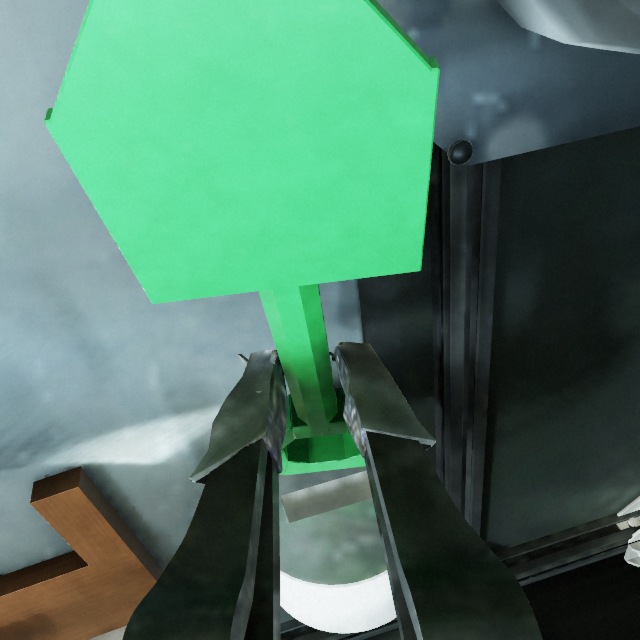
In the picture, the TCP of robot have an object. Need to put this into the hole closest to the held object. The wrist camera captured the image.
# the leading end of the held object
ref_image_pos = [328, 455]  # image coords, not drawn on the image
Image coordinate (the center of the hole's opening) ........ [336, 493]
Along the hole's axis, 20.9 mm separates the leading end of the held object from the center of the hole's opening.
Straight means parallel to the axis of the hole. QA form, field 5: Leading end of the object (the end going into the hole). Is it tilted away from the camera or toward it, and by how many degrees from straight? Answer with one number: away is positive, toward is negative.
19°
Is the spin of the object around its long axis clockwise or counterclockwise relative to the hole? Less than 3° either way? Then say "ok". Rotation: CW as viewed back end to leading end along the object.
clockwise
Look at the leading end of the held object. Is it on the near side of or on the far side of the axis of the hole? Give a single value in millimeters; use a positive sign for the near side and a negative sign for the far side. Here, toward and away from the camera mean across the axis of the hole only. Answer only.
-1.8
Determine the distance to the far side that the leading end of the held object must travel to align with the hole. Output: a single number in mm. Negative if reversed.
-1.8
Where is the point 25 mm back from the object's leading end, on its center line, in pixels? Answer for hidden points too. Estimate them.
[322, 429]
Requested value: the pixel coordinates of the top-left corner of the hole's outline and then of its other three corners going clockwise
[280, 495], [383, 465], [394, 491], [286, 523]
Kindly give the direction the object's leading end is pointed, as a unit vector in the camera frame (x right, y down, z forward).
[0.09, 0.53, 0.84]
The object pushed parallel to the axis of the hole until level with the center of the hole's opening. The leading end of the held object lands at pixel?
[335, 489]
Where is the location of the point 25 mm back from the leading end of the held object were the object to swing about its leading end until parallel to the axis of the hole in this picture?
[319, 408]
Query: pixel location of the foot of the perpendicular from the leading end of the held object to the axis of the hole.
[330, 459]
